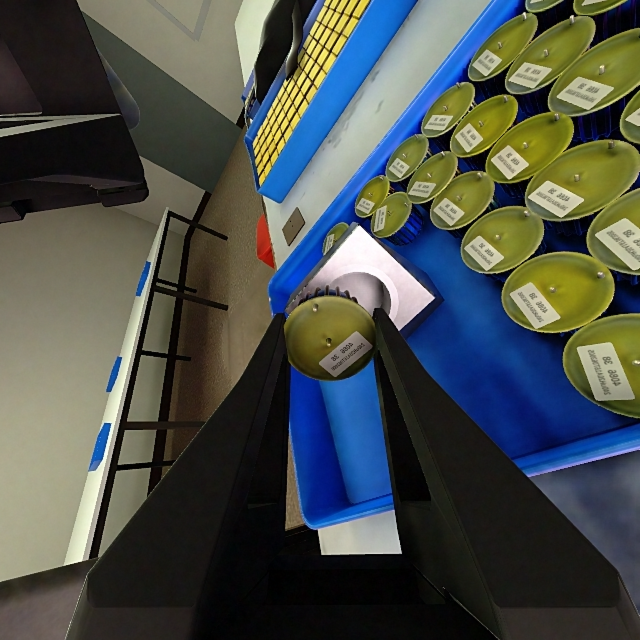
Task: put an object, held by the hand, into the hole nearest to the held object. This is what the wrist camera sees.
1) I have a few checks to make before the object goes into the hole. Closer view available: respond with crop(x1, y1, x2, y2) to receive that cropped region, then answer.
crop(230, 240, 440, 450)
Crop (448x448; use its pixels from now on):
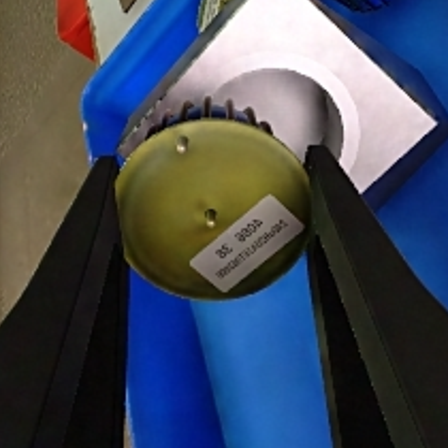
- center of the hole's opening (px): x=268, y=142
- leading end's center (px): x=210, y=159
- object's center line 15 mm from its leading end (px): x=211, y=189
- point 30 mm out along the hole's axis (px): x=285, y=197
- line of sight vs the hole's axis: 20 degrees
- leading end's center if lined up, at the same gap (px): x=272, y=154
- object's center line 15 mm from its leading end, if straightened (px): x=210, y=187
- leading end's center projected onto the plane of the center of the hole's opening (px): x=209, y=146
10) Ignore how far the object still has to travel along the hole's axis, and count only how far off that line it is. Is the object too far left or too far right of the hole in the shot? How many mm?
Left, 13.4 mm
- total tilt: 2 degrees
